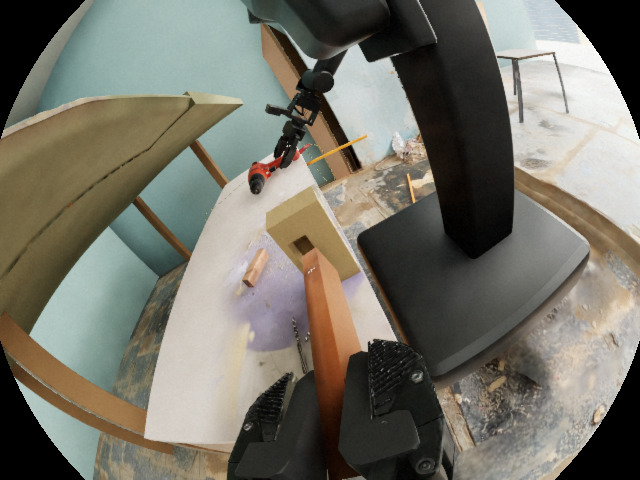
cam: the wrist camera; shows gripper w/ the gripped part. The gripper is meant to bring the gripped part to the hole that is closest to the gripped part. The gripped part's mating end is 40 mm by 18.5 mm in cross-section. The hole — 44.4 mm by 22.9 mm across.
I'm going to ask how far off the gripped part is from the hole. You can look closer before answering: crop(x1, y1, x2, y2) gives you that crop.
crop(170, 180, 410, 420)
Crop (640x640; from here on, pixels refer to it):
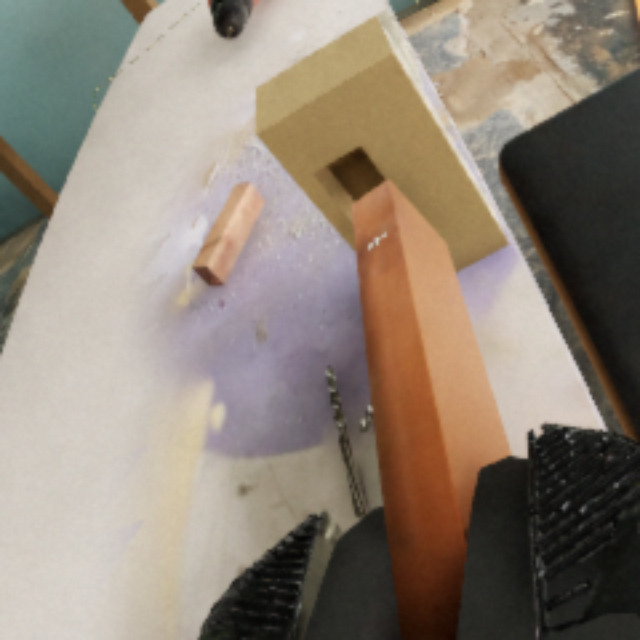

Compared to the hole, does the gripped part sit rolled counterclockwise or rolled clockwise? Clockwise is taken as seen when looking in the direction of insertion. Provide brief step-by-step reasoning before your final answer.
Across its leading end, its midline runs from (381,238) to (419,212)
Matched to the hole, that would run from (380,236) to (420,214)
So it's rolled about 7° counterclockwise
Final answer: Counterclockwise

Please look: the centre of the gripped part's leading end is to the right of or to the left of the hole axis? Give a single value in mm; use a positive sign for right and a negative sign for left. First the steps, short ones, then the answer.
Leading end at (400,225), hole at (364,196)
Gap along the axis ≈ 21.1 mm
Pushed straight in, it lands at (391,194)
Its miss has a component of 26.5 px right
Scale that way ≈ 2.39 px/mm
Offset = 26.5 / 2.39 = 11.1 mm
Final answer: 11.1

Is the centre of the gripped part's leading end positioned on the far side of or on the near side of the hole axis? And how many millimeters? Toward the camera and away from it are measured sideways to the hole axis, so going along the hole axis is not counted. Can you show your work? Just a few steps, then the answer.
Leading end at (400,225), hole at (364,196)
Gap along the axis ≈ 21.1 mm
Pushed straight in, it lands at (391,194)
Its miss has a component of 5.0 px to the far side
Scale that way ≈ 1.9 px/mm
Offset = 5.0 / 1.9 = 2.6 mm
Final answer: 2.6 mm to the far side

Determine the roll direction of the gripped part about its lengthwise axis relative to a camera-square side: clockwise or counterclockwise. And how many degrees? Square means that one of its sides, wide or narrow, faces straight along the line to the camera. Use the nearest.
26 degrees counterclockwise

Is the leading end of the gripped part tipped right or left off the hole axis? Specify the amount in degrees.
3 degrees right

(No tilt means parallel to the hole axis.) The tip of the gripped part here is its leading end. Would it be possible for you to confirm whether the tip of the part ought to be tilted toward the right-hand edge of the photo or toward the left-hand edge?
It ought to be tilted toward the left-hand edge.

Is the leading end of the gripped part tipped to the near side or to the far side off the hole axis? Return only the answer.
Far side

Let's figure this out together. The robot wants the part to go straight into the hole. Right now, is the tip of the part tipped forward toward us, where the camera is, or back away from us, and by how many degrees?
Back away from us, 7 degrees.

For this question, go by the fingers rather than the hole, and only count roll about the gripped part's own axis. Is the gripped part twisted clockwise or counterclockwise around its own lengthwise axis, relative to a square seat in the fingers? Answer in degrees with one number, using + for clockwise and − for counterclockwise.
-8

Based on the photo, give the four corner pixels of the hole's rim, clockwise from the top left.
(312,173), (360,145), (412,216), (367,241)

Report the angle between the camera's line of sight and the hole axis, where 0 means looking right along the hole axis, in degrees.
37

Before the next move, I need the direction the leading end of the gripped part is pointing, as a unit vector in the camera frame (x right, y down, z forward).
[-0.11, -0.45, 0.89]

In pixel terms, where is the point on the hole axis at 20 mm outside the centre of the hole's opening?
(371,226)

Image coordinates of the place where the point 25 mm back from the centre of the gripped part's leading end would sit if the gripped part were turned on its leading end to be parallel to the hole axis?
(413,269)
